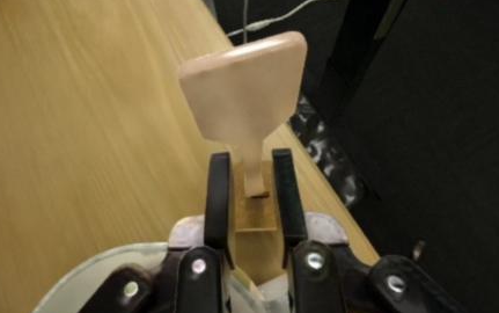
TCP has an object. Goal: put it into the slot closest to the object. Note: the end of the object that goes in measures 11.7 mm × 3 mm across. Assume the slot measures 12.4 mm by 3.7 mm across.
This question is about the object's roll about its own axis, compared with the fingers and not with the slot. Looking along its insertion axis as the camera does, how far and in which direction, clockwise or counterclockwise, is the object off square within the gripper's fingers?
It's 13° counterclockwise off square in the fingers.

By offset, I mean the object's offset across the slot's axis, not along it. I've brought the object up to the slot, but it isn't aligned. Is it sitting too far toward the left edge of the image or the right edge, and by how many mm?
The left edge, 2.8 mm

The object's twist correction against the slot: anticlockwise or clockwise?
The twist correction is clockwise.

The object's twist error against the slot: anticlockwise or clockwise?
The twist error is anticlockwise.
